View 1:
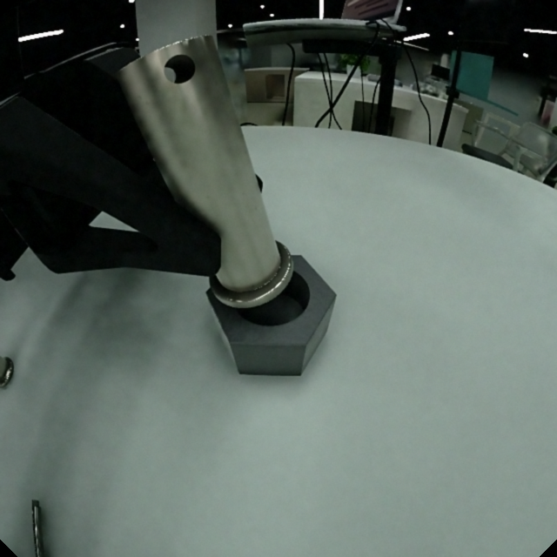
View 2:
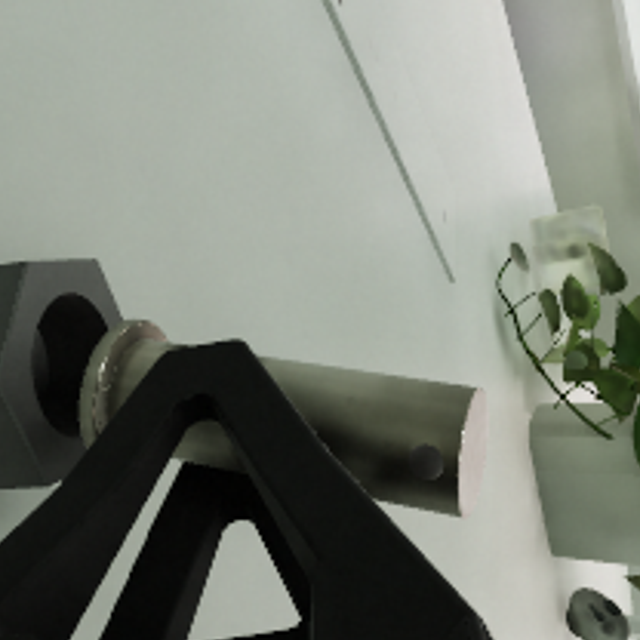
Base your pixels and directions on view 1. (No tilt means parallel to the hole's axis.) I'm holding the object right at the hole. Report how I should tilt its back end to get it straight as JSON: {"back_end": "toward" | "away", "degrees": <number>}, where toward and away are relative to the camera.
{"back_end": "away", "degrees": 2}
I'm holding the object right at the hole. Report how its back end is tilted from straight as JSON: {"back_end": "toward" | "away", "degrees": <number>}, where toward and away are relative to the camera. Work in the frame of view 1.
{"back_end": "toward", "degrees": 2}
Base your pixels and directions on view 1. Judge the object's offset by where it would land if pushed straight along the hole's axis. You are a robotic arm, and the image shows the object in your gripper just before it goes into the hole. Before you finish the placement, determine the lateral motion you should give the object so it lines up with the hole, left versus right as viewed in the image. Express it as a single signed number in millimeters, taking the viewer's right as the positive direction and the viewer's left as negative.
+5.6 mm
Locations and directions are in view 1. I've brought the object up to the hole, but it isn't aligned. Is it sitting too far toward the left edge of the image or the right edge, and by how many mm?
The left edge, 5.6 mm
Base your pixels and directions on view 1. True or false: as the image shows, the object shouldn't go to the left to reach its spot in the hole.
True
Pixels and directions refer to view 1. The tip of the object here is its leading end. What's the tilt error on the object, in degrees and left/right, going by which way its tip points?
12° right
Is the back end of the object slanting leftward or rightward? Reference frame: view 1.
It slants leftward.
